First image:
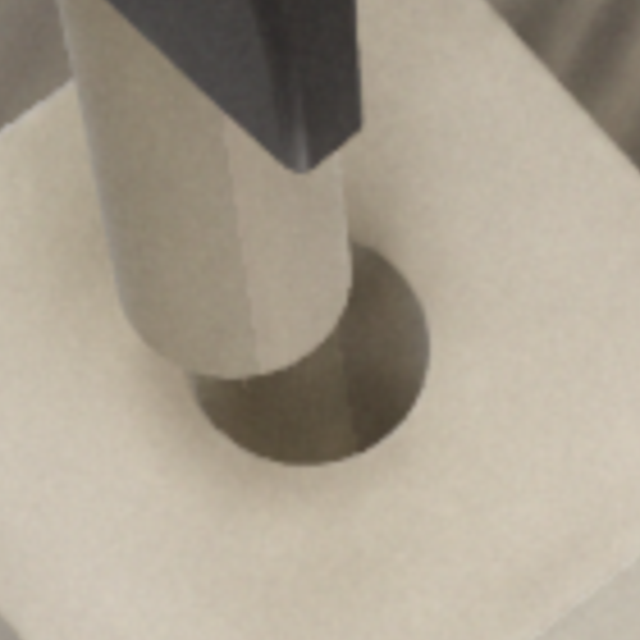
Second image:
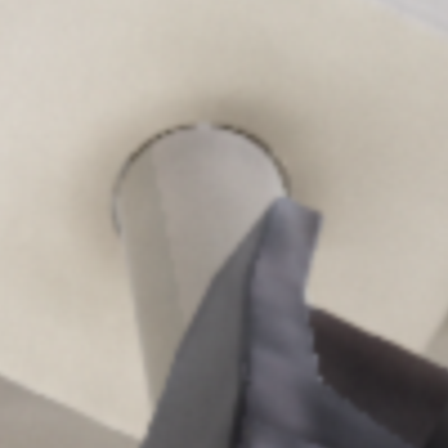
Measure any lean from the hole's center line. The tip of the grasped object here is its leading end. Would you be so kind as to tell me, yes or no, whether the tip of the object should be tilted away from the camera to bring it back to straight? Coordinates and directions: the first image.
Yes

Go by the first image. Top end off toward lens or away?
away

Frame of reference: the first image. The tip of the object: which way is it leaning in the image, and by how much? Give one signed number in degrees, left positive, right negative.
2°

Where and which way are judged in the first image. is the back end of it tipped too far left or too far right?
right

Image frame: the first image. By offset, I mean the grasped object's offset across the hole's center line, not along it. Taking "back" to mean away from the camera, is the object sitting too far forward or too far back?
too far back

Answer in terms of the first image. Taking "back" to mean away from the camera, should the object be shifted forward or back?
forward

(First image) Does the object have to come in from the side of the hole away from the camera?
Yes

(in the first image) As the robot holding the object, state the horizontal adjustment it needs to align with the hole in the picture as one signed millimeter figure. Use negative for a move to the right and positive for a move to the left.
-2.2 mm

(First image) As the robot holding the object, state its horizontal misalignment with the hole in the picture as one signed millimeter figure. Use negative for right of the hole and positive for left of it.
+2.2 mm
